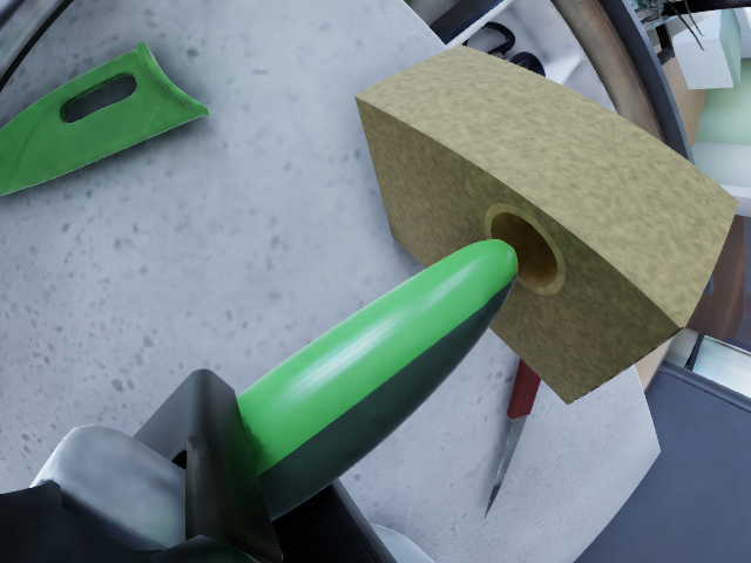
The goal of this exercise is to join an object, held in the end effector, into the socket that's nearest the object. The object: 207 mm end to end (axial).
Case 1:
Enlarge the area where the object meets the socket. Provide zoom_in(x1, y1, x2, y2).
zoom_in(200, 120, 570, 490)
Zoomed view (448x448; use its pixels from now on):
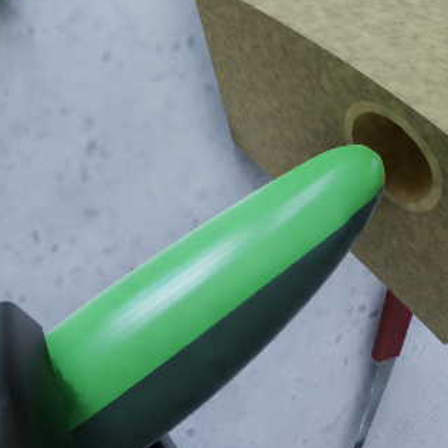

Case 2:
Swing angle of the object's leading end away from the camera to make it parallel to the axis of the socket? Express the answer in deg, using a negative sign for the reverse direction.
1

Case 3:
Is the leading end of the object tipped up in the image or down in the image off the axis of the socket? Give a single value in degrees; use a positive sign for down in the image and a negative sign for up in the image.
-2

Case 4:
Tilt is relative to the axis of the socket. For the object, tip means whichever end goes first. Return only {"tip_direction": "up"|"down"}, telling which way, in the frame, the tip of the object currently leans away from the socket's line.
{"tip_direction": "up"}
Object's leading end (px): (374, 156)
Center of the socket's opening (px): (390, 159)
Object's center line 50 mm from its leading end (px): (102, 390)
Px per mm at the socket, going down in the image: 6.8
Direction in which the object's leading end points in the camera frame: [0.76, -0.63, 0.15]
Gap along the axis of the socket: 1.8 mm
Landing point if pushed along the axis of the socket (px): (382, 149)
